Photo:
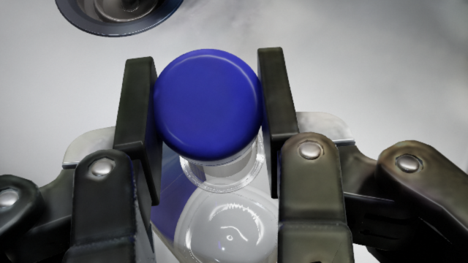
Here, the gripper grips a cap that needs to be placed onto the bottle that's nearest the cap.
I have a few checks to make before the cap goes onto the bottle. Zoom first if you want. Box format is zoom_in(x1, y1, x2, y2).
zoom_in(150, 30, 310, 190)
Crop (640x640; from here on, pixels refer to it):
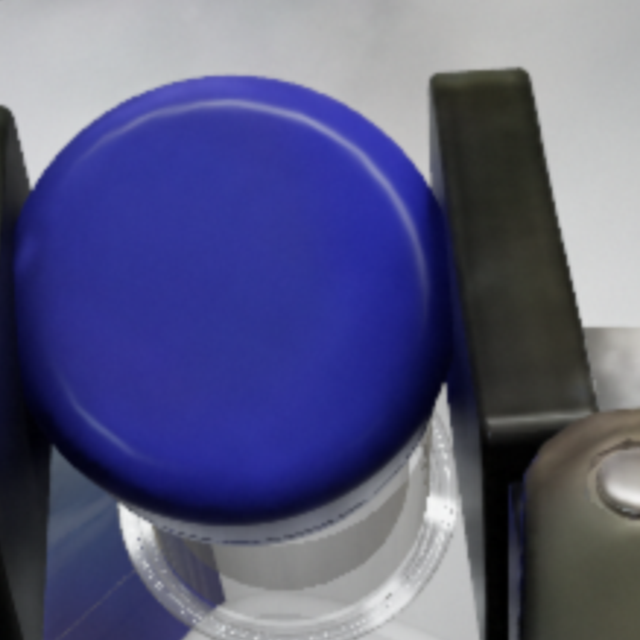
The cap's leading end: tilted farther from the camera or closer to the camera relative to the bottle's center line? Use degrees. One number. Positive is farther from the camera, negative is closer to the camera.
14.5
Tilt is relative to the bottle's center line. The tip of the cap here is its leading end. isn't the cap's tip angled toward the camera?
no
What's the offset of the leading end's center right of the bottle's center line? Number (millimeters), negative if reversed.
-2
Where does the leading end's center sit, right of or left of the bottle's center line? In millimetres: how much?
2 mm left
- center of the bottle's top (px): (275, 395)
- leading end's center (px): (244, 348)
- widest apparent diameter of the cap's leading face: 397 px
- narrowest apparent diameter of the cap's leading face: 387 px
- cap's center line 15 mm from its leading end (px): (234, 308)
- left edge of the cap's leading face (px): (48, 381)
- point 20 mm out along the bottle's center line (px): (258, 281)
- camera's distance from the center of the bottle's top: 15.4 cm
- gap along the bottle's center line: 9 mm
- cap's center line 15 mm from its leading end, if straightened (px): (228, 256)
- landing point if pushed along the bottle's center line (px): (253, 395)
